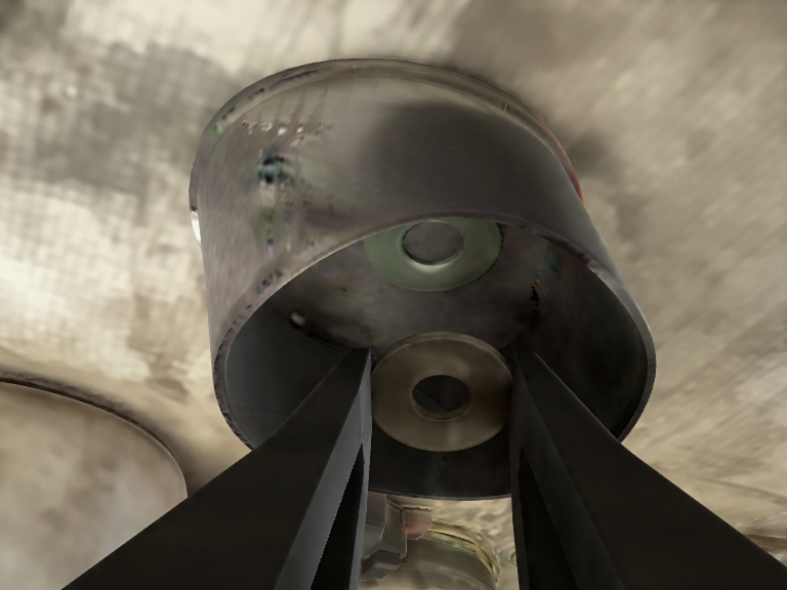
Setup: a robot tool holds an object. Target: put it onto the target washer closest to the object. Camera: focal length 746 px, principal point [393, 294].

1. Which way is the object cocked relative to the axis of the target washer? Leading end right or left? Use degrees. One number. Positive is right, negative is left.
+1

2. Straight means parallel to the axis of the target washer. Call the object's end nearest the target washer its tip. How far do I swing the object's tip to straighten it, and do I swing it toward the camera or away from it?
13°, toward the camera

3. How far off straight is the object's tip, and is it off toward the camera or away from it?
13°, away from the camera

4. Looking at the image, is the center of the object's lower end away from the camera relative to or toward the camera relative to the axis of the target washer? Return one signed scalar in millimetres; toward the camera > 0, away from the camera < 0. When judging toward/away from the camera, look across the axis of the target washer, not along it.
-0.2
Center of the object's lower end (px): [440, 389]
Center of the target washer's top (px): [433, 244]
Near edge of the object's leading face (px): [439, 330]
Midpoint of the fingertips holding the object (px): [441, 380]
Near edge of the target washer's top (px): [431, 189]
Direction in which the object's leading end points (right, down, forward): [0.05, -0.56, 0.83]
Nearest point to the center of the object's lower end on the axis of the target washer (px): [438, 389]
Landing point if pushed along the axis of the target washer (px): [435, 245]
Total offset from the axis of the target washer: 0.5 mm
